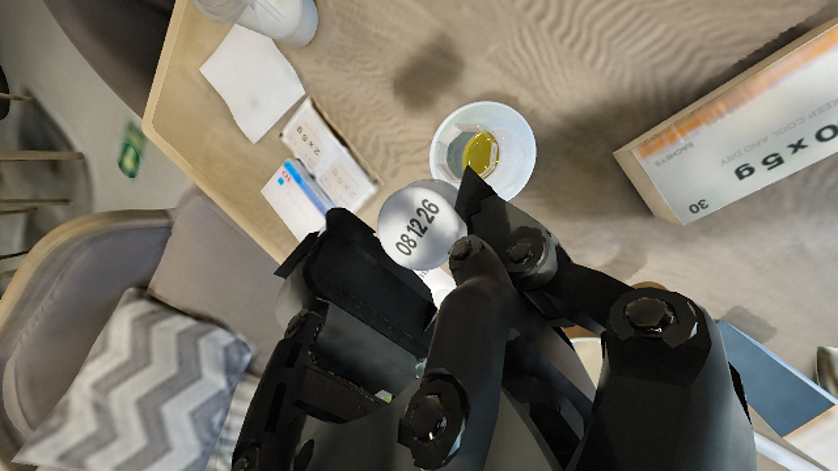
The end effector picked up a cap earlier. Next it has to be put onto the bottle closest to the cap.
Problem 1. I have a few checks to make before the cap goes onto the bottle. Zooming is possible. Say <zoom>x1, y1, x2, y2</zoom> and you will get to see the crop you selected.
<zoom>350, 60, 590, 300</zoom>
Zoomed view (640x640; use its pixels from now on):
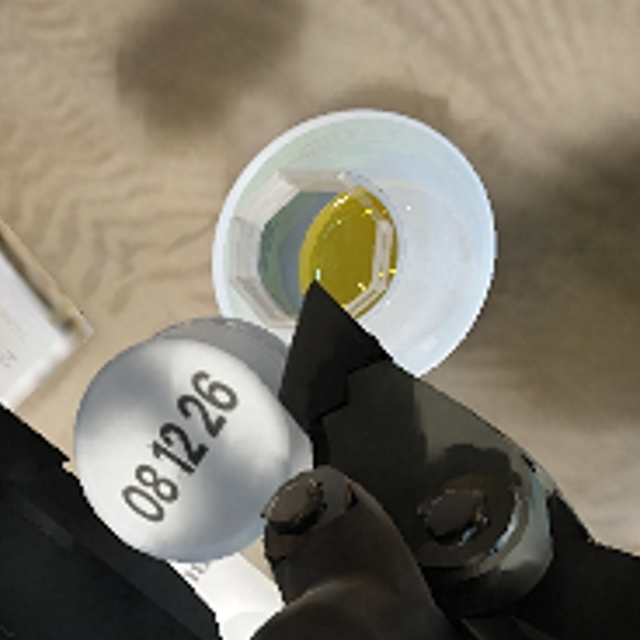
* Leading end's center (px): (220, 421)
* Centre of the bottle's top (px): (304, 252)
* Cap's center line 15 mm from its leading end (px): (188, 445)
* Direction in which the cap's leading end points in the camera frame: [0.33, -0.27, 0.90]
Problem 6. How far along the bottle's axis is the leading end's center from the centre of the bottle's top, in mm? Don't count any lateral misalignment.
Hard to tell from nearly end-on: probably 7 to 21 mm. A look from the side would settle it.
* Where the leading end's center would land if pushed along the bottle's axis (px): (244, 406)
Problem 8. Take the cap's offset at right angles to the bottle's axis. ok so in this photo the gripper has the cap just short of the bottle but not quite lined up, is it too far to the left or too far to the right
too far to the left
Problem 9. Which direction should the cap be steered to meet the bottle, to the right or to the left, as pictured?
It should be steered to the right.
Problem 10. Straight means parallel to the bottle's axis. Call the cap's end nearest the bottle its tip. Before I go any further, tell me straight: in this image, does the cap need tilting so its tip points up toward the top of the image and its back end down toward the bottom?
No
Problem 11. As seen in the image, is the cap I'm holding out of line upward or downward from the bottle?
downward
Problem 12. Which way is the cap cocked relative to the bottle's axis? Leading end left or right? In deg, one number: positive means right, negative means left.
2
